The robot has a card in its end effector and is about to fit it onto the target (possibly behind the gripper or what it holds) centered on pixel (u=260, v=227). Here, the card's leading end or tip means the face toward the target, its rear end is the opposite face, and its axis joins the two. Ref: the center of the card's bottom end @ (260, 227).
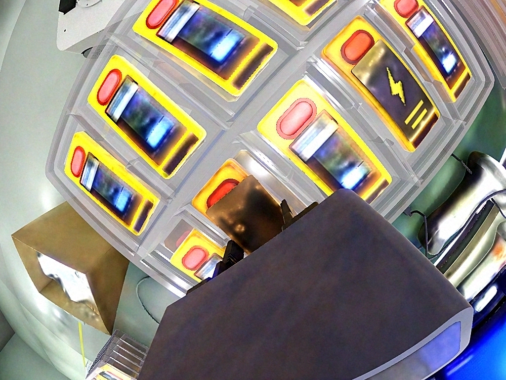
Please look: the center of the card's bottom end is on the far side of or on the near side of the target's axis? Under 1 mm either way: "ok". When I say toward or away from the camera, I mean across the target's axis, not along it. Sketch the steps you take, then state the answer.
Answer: Leading end at (260, 227), target at (260, 227)
Gap along the axis ≈ 8.6 mm
Pushed straight on, it lands at (260, 223)
Its miss has a component of 4.2 px to the near side
Scale that way ≈ 0.93 px/mm
Offset = 4.2 / 0.93 = 4.5 mm
Final answer: Near side
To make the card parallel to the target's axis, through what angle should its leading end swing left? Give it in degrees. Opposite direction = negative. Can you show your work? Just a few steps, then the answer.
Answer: Leading end at (260, 227)
10 mm back along its center line: (259, 233)
If it were straight, that would be at (259, 233)
The difference has a component of 0.2 px right
At about 1.16 px/mm, that's 0.2 / 1.16 = 0.2 mm
Its rear end leans asin(0.2 / 10) = 1° that way, so its leading end points left
Final answer: -1
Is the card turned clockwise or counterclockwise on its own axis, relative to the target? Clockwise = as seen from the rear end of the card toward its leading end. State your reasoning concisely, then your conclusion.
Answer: Across its leading end, its midline runs from (237, 243) to (284, 210)
Matched to the target, that would run from (240, 245) to (281, 207)
So it's rolled about 7° clockwise
Final answer: Clockwise
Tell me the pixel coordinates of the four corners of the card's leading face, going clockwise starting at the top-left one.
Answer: (204, 211), (251, 172), (311, 241), (266, 271)
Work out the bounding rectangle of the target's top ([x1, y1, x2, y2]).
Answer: [189, 158, 325, 278]
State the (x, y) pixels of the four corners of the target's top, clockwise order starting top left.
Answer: (228, 158), (325, 247), (284, 278), (189, 203)
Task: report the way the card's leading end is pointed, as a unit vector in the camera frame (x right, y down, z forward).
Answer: [0.03, -0.34, 0.94]
